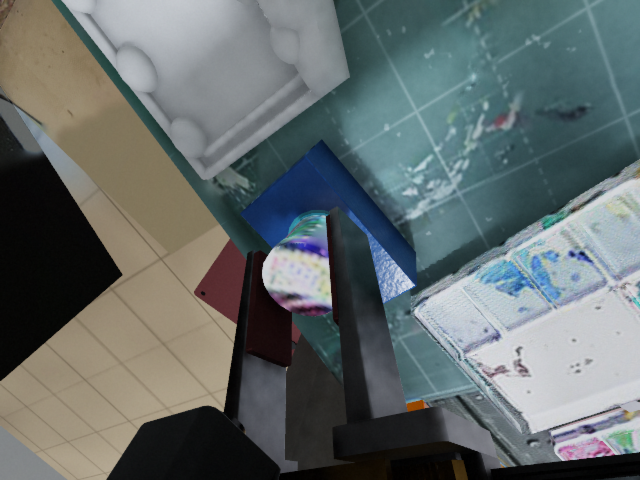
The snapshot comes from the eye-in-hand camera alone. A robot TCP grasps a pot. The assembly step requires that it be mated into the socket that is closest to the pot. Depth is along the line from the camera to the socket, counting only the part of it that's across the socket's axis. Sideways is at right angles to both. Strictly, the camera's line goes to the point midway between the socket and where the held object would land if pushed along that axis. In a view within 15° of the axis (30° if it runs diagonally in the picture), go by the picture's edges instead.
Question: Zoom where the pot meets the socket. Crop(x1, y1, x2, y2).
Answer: crop(240, 110, 440, 310)
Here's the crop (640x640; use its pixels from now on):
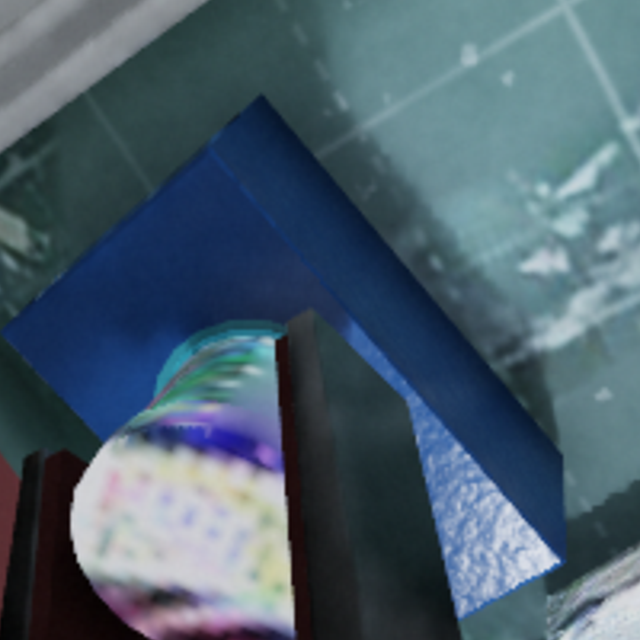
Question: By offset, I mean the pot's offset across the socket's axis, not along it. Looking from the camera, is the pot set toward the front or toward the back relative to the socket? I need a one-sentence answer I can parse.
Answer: It is set toward the front.
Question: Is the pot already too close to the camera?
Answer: Yes
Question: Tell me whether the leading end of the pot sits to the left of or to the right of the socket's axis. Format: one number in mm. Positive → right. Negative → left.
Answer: 0.6
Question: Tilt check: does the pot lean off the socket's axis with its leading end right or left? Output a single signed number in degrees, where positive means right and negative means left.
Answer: 1
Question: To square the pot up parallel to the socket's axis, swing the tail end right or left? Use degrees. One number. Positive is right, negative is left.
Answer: 1
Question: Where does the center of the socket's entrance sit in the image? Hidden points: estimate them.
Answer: (259, 421)
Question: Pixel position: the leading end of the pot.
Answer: (261, 427)
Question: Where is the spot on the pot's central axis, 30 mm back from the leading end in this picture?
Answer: (203, 549)
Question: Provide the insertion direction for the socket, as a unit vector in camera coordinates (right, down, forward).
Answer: [0.22, -0.46, 0.86]
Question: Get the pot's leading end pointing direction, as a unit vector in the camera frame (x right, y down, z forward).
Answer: [0.23, -0.47, 0.85]
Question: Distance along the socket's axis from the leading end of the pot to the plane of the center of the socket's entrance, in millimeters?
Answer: 17.9 mm
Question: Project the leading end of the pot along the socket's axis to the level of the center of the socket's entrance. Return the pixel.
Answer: (286, 372)
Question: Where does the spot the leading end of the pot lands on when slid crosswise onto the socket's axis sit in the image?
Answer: (232, 479)
